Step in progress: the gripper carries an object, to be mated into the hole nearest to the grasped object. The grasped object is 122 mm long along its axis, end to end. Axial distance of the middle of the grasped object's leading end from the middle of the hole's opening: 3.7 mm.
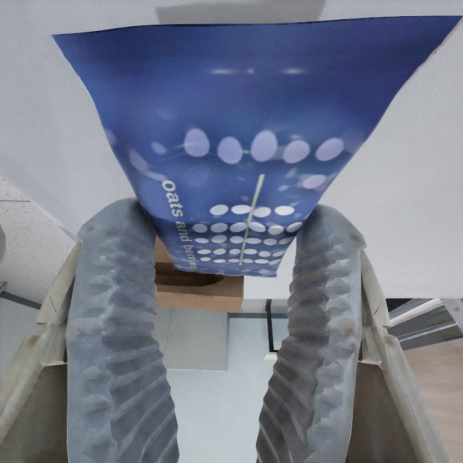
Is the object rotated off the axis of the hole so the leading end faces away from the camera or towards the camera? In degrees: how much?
5 deg away
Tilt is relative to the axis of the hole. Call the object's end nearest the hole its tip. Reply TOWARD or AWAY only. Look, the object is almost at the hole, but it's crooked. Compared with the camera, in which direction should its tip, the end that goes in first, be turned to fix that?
TOWARD
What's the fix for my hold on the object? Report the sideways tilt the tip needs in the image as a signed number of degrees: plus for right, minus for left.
-2°
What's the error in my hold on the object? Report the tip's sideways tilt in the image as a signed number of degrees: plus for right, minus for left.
2°
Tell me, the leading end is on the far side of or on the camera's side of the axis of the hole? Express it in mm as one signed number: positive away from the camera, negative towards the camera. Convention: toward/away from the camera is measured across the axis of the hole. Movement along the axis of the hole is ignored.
-9.4
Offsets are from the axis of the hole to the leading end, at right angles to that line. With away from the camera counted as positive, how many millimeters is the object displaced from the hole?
-9.4 mm
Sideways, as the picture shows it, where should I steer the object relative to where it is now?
Further left
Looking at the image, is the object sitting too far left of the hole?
No
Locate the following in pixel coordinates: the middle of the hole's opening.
[173, 273]
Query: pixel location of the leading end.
[225, 273]
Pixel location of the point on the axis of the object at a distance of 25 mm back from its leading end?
[226, 258]
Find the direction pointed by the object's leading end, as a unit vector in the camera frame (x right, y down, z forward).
[-0.04, 0.51, 0.86]
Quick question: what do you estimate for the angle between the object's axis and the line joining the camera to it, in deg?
19
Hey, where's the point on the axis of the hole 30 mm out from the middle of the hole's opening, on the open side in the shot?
[163, 251]
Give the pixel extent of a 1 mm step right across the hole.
1.6
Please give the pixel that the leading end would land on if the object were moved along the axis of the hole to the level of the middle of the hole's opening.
[225, 276]
